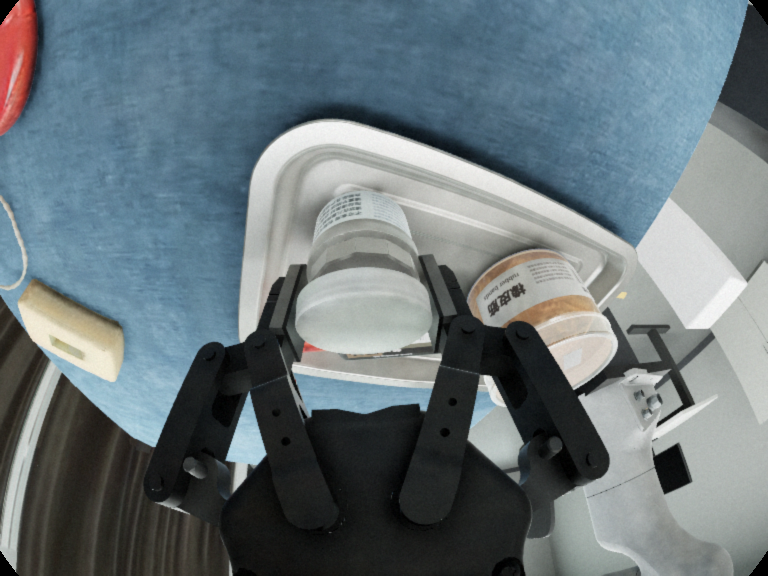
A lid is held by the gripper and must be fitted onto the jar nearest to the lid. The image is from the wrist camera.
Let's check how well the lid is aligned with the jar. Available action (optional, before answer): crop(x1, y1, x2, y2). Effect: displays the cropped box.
crop(290, 200, 480, 390)
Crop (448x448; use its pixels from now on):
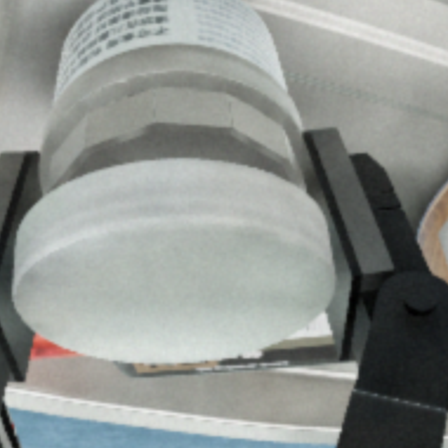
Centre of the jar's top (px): (176, 225)
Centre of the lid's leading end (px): (172, 249)
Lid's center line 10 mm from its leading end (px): (175, 303)
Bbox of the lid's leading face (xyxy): [16, 157, 326, 313]
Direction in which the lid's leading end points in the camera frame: [-0.07, -0.84, 0.53]
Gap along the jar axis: 5.4 mm
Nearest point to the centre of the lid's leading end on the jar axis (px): (178, 249)
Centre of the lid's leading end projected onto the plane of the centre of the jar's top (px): (171, 226)
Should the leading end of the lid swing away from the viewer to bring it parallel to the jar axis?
Yes
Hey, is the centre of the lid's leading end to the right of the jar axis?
No
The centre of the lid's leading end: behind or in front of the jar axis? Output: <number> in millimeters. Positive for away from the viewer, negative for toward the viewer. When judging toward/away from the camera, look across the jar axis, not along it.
0.0
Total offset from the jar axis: 1.0 mm
